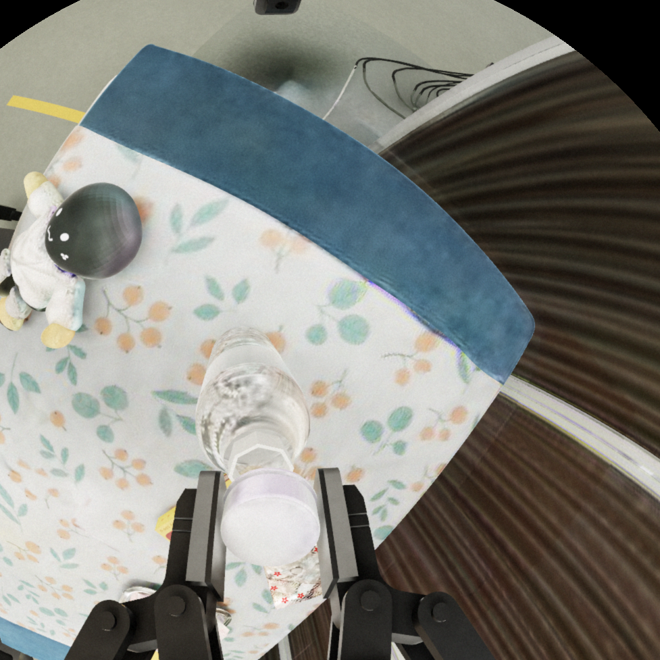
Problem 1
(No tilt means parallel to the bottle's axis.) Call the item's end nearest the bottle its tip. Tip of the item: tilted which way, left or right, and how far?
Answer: 6° to the right
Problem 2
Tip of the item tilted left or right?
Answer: Right
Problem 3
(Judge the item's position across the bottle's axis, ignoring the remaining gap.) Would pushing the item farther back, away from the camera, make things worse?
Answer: No
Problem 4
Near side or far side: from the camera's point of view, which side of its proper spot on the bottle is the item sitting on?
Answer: Near side
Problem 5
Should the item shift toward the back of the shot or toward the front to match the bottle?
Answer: Toward the back
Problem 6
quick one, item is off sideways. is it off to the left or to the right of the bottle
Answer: to the right
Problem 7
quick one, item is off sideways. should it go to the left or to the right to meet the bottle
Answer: to the left
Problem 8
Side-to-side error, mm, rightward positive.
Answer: 1 mm
